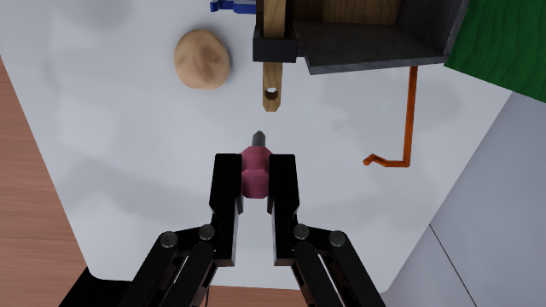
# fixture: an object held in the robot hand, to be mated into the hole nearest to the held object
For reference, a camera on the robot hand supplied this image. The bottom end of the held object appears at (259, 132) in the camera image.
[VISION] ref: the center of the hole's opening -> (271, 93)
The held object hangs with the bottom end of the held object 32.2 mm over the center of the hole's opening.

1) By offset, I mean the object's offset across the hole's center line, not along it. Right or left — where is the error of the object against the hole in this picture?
Left

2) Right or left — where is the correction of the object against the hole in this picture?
Right

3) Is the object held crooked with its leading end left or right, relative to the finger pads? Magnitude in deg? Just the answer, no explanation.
right, 3°

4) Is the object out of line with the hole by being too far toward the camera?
No

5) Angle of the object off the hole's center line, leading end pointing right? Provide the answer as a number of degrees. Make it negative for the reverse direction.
1

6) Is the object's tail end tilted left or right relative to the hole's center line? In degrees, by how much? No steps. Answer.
left, 1°

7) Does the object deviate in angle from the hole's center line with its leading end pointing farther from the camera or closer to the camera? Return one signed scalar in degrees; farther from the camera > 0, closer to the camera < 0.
1

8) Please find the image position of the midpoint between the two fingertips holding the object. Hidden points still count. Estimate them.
(256, 161)

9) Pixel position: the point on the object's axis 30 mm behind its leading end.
(255, 181)

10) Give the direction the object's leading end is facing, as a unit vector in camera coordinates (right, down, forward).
[0.01, -0.57, 0.82]

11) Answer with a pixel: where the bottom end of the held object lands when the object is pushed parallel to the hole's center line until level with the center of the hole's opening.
(261, 98)

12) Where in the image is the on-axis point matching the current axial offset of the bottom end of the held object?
(272, 127)

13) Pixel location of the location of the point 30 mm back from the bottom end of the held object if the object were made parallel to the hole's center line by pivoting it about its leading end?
(257, 181)
